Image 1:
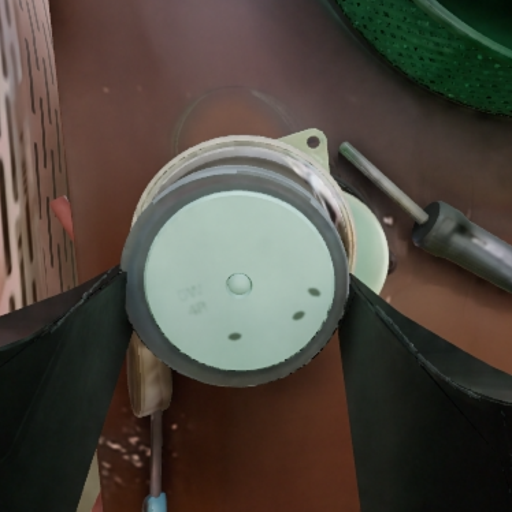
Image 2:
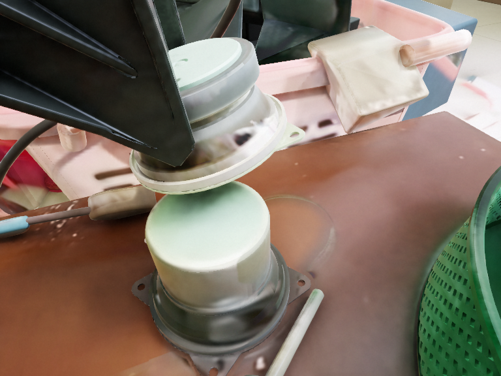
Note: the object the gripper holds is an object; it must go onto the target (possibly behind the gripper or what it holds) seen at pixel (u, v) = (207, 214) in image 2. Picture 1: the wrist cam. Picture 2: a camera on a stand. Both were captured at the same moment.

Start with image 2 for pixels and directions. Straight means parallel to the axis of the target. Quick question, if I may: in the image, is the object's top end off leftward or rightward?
It is off 12° leftward.
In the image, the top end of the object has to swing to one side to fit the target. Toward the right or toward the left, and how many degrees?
Toward the right, 12°
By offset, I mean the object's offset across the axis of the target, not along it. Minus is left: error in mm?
6.8 mm
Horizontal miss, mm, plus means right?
6.8 mm
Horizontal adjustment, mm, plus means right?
-6.8 mm
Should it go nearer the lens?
Yes
